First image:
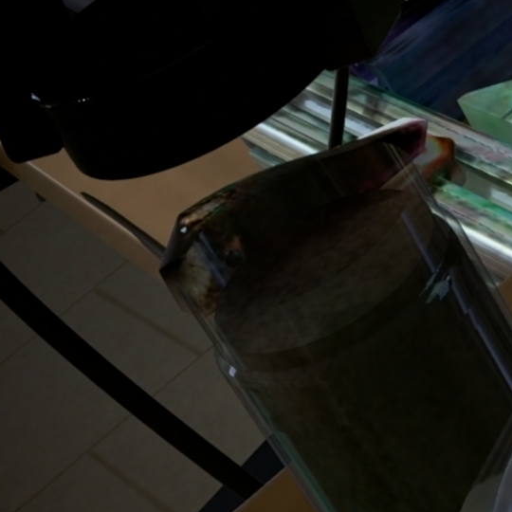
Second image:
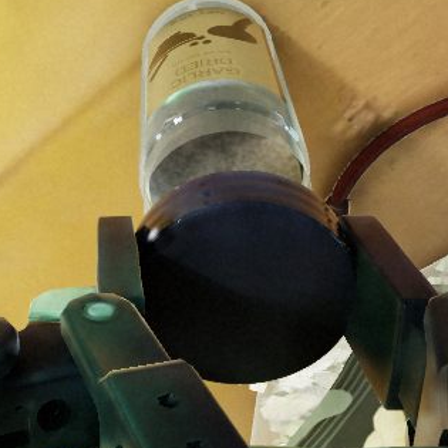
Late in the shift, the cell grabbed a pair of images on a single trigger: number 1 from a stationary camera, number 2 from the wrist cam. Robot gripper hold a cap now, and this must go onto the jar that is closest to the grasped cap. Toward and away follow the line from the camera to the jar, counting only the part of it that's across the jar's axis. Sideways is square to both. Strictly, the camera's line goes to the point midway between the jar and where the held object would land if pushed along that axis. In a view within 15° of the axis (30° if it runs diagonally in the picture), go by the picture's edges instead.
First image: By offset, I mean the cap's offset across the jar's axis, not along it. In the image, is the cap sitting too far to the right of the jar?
Yes

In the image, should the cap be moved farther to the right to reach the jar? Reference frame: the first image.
No

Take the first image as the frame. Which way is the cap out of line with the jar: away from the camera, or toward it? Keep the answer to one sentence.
It is out of line away from the camera.

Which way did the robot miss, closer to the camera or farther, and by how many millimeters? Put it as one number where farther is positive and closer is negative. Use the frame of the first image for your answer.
+1.7 mm

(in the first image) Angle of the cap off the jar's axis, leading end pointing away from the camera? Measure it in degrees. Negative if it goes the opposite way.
-2

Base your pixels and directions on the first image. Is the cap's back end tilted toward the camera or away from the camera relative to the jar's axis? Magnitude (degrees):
Away, 2 deg
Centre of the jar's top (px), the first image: (322, 268)
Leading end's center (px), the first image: (213, 83)
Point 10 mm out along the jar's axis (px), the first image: (290, 217)
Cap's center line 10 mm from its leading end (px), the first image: (177, 25)
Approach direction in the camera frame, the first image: [0.41, 0.74, 0.53]
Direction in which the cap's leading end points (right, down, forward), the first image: [0.42, 0.76, 0.50]
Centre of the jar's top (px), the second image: (224, 186)
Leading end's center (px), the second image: (236, 263)
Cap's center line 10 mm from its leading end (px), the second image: (240, 292)
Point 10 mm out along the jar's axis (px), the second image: (227, 209)
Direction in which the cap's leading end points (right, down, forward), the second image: [0.08, -0.52, 0.85]
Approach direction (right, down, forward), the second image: [0.07, -0.55, 0.83]
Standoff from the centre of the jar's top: 33.3 mm
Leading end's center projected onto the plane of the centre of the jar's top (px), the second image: (224, 179)
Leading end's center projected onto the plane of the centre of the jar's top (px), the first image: (324, 260)
